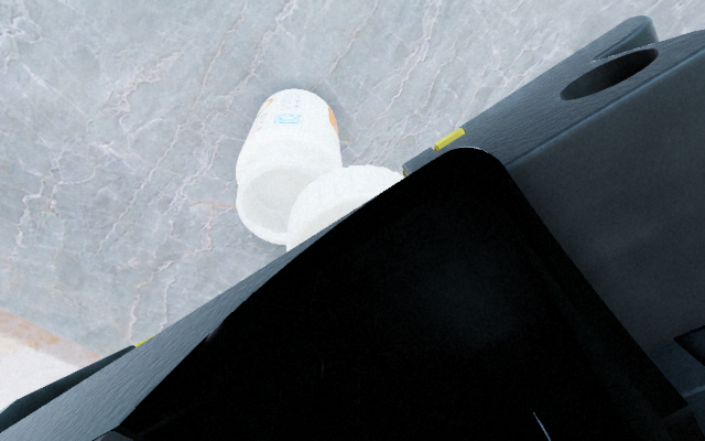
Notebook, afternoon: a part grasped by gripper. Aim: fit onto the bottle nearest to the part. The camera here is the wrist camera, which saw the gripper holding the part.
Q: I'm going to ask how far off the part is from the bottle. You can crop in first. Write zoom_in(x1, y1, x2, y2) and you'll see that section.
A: zoom_in(180, 0, 560, 380)
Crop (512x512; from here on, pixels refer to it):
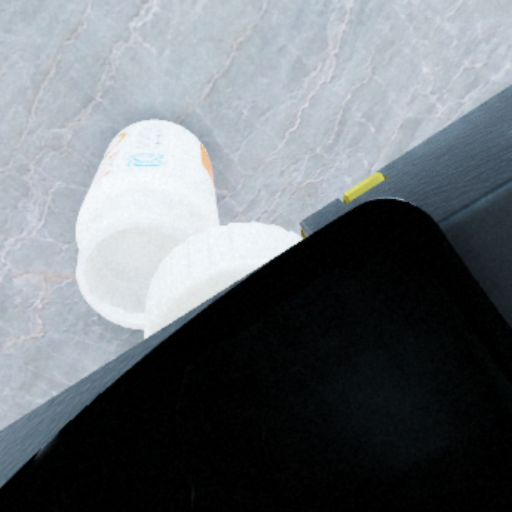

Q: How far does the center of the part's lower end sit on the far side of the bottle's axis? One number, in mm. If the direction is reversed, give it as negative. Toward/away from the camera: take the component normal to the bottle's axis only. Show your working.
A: Leading end at (241, 306), bottle at (144, 280)
Gap along the axis ≈ 23.5 mm
Pushed straight on, it lands at (231, 253)
Its miss has a component of 25.5 px toward the camera
Scale that way ≈ 3.18 px/mm
Offset = 25.5 / 3.18 = 8.0 mm
Answer: -8.0

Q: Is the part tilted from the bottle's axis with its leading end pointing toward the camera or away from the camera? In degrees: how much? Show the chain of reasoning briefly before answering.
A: Leading end at (241, 306)
10 mm back along its center line: (247, 335)
If it were straight, that would be at (246, 335)
The difference has a component of 0.2 px away from the camera
At about 3.73 px/mm, that's 0.2 / 3.73 = 0.1 mm
Its back end leans asin(0.1 / 10) = 1° that way, so its leading end points toward the camera
Answer: Toward, 1 degree

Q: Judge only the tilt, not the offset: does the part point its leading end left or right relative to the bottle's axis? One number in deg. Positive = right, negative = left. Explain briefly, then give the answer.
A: Leading end at (241, 306)
10 mm back along its center line: (247, 335)
If it were straight, that would be at (246, 335)
The difference has a component of 0.5 px right
At about 4.82 px/mm, that's 0.5 / 4.82 = 0.1 mm
Its back end leans asin(0.1 / 10) = 1° that way, so its leading end points left
Answer: -1

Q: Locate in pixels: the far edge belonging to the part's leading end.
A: (237, 373)

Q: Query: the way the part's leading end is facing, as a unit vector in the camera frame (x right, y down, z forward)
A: [-0.10, -0.58, 0.81]
